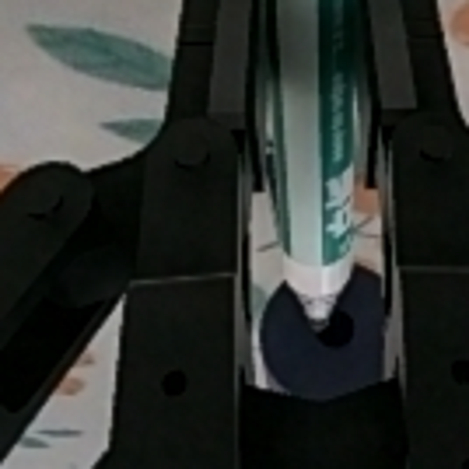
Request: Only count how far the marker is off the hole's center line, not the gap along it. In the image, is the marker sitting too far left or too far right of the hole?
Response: Left
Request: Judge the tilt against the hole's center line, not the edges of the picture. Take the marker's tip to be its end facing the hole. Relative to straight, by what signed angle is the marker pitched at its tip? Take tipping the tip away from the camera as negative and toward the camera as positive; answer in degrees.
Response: +4°
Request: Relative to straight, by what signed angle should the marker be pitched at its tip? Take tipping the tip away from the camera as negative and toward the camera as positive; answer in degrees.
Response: -4°
